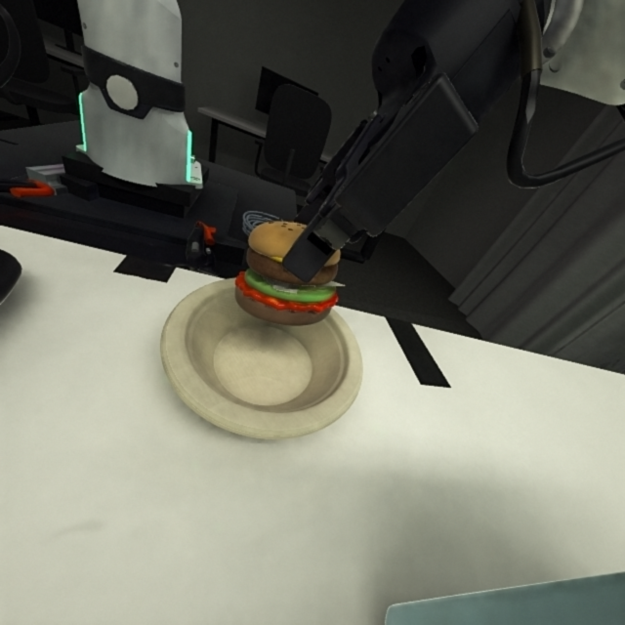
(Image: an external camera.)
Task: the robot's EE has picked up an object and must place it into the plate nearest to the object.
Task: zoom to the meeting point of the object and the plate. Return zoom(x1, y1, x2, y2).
zoom(150, 140, 490, 480)
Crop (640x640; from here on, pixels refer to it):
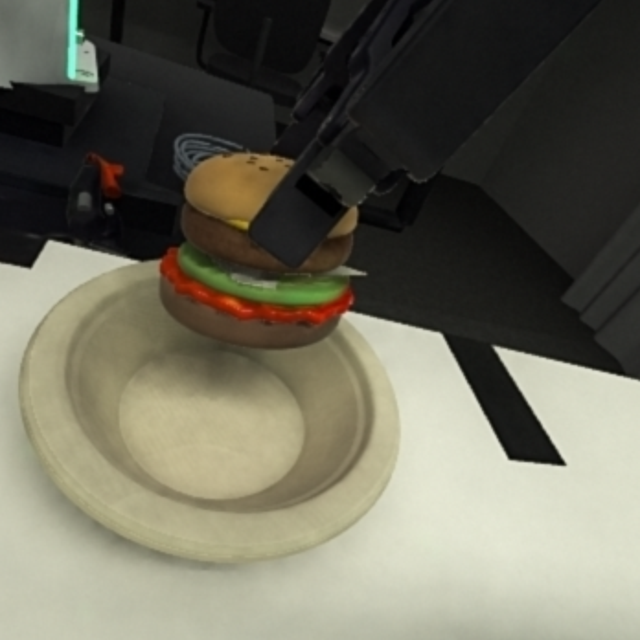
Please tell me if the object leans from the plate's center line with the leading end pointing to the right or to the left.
right
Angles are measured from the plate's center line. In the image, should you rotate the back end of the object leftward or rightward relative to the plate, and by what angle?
Rightward, 9°
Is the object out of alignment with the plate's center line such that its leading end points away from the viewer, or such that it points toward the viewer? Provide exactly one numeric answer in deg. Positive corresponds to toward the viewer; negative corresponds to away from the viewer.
+12
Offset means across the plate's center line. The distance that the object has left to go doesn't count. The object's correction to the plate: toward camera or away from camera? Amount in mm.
Toward camera, 14 mm.
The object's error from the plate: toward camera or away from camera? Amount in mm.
Away from camera, 14 mm.
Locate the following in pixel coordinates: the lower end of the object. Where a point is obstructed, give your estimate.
[250, 311]
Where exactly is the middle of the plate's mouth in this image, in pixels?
[235, 367]
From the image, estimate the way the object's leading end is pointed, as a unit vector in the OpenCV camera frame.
[-0.19, 0.89, 0.41]
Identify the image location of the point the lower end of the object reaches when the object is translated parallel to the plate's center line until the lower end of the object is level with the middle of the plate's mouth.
[238, 347]
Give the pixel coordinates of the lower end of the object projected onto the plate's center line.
[247, 331]
